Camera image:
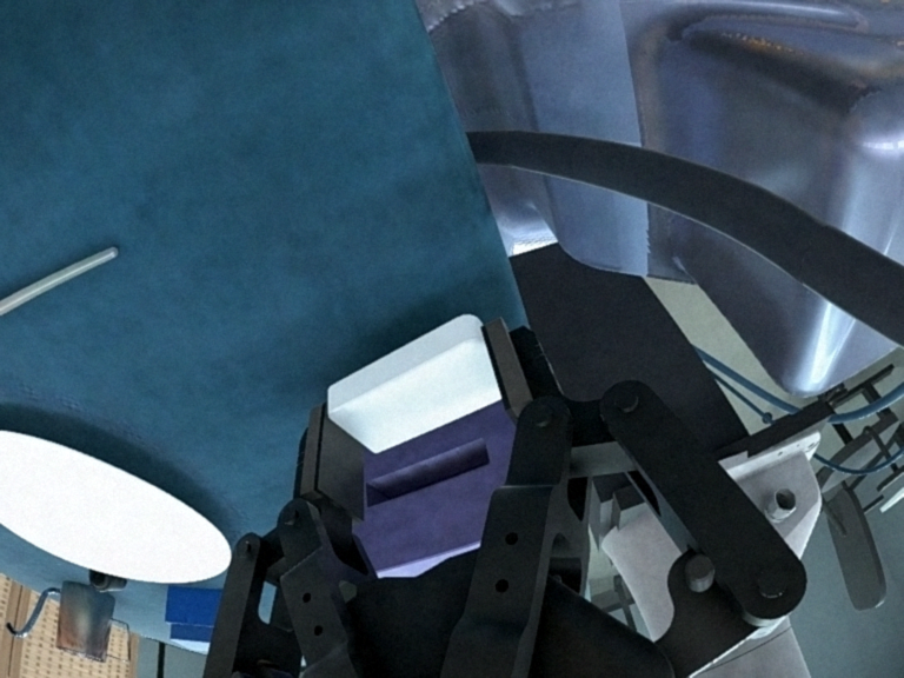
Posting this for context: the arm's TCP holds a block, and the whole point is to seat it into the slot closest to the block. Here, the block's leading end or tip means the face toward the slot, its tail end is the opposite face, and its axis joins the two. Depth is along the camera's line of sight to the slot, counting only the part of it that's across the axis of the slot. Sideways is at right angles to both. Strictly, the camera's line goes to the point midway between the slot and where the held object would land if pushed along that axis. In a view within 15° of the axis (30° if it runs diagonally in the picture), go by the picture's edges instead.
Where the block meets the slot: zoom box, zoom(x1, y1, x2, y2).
zoom(340, 210, 690, 560)
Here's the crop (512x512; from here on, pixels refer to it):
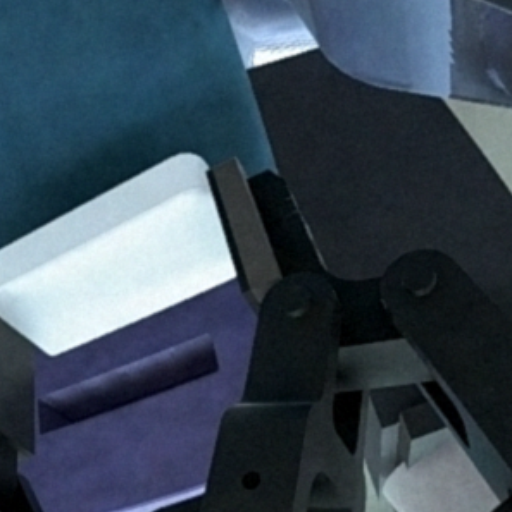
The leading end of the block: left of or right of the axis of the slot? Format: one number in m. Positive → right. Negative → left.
0.0214
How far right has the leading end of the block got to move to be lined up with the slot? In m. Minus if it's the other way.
-0.0214
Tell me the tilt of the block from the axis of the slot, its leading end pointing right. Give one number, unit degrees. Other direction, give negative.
1
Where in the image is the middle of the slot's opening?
(122, 386)
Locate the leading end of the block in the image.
(147, 295)
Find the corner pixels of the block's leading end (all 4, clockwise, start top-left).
(47, 319), (247, 228), (261, 266), (51, 358)
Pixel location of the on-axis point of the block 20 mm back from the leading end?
(105, 251)
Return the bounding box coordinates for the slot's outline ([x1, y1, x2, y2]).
[37, 331, 220, 435]
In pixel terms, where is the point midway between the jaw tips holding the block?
(111, 261)
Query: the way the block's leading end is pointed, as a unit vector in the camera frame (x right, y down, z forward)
[0.43, 0.59, 0.68]
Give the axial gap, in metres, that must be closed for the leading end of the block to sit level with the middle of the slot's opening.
0.0312 m
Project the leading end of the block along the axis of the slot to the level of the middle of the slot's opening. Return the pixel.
(197, 351)
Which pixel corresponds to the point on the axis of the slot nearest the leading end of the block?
(63, 336)
